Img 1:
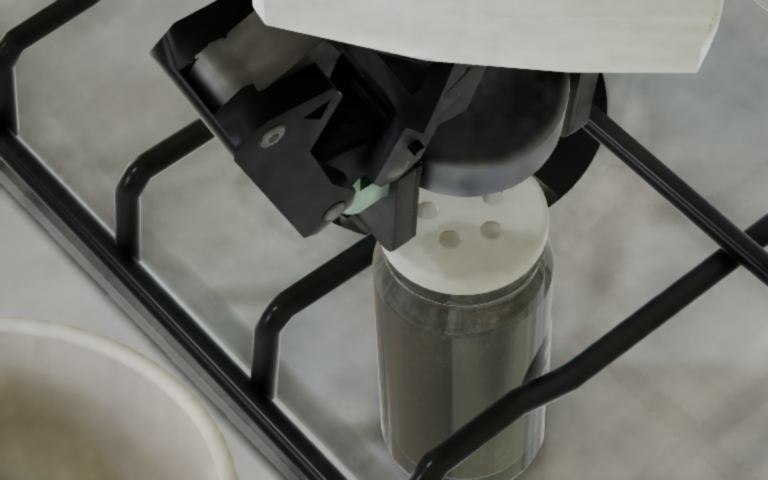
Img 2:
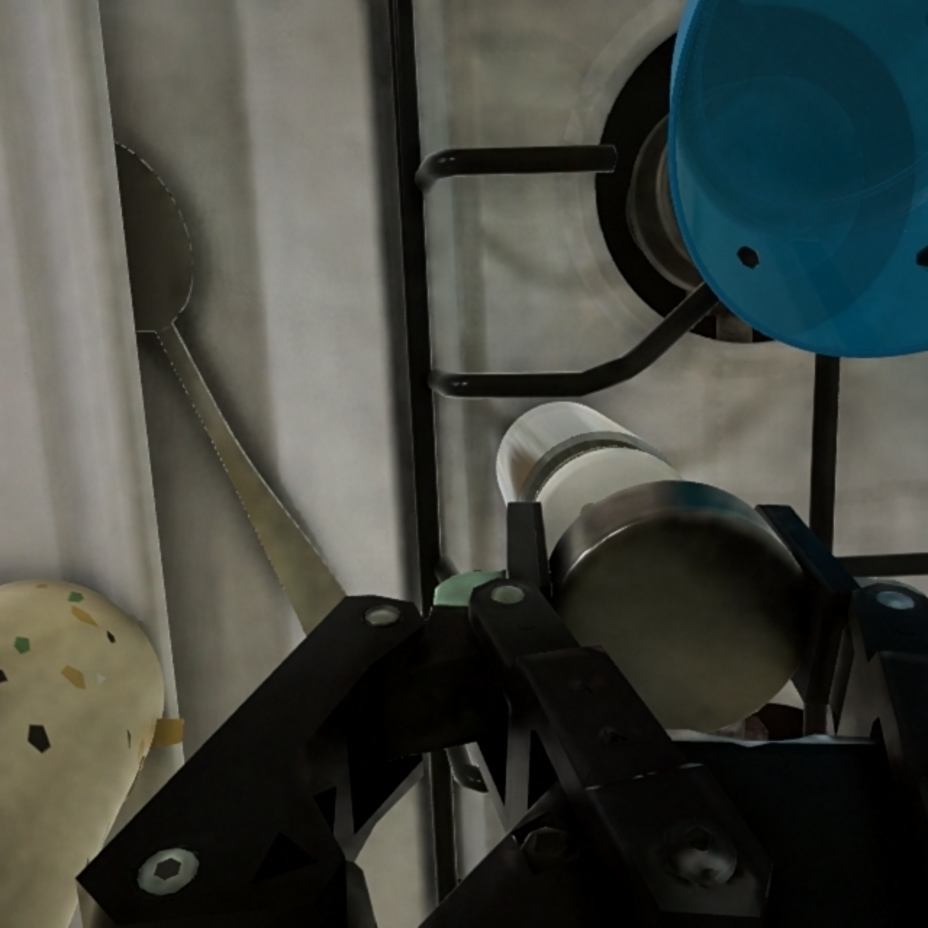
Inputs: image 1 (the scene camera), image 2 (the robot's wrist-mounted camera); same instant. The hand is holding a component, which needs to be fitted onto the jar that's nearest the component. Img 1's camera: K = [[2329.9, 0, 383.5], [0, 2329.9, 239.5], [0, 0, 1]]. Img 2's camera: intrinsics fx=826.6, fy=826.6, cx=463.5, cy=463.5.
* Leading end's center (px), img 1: (462, 109)
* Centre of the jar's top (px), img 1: (462, 211)
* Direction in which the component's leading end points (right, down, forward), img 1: [-0.04, 0.45, 0.89]
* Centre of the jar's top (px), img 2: (618, 537)
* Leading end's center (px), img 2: (662, 590)
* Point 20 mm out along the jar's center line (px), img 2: (639, 564)
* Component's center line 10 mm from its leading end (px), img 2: (674, 619)
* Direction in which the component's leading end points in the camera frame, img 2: [0.02, -0.35, 0.94]
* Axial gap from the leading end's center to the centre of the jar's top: 36.5 mm
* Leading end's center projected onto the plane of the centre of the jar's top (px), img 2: (620, 537)
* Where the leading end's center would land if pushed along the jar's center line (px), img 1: (463, 210)
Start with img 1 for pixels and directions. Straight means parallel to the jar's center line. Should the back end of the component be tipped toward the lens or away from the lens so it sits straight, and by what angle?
Away from the lens, 9°
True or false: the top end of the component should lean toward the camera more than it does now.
False
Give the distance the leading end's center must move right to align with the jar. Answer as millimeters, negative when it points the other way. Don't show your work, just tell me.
-0.2
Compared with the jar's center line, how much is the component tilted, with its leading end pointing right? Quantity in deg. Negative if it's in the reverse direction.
-4
